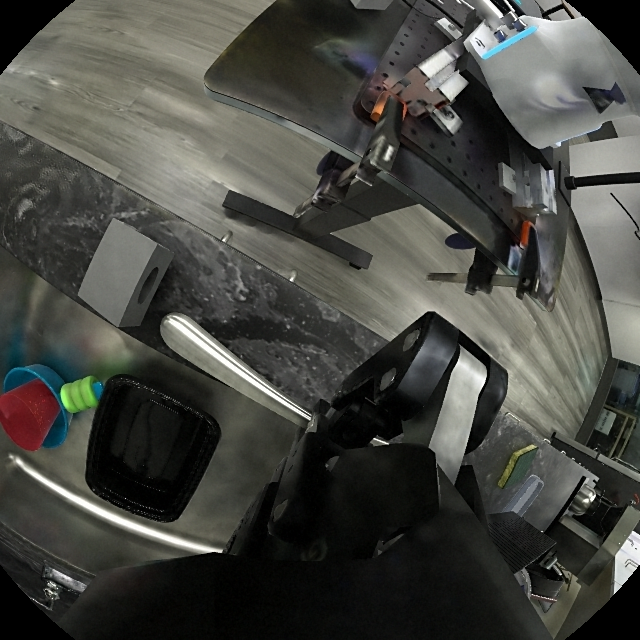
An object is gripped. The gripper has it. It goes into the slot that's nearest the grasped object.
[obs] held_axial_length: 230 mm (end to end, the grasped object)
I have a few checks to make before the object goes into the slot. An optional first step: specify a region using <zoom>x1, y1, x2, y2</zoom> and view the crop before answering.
<zoom>110, 230, 310, 430</zoom>
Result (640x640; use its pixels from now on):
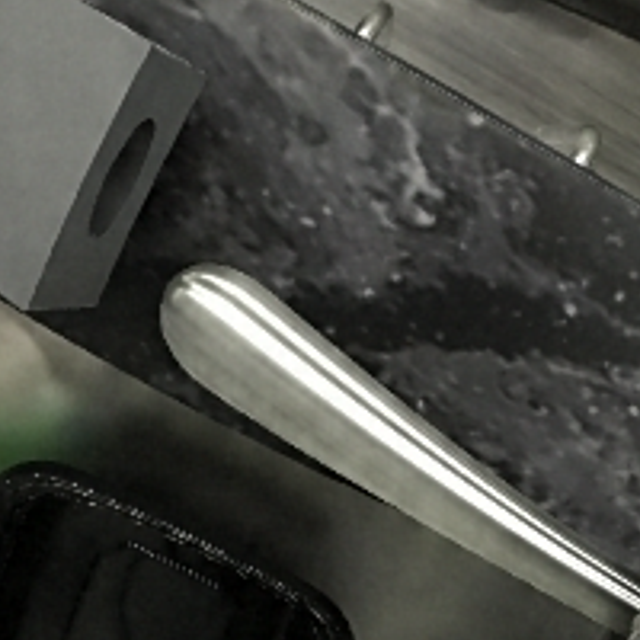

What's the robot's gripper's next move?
Swing the object's rear end 4.6° toward the top of the picture, pivoting on its leading end. Move the object 10.8 mm toward the top of the picture and 11.6 mm to the near side. Then guide it straight in.
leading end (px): x=168, y=286
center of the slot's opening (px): x=121, y=179
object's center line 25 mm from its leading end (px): x=276, y=369
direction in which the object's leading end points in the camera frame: [-0.83, -0.55, -0.06]
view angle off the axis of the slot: 60.3°
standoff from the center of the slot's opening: 13.0 mm
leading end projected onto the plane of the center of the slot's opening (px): x=114, y=250
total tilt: 4.6°
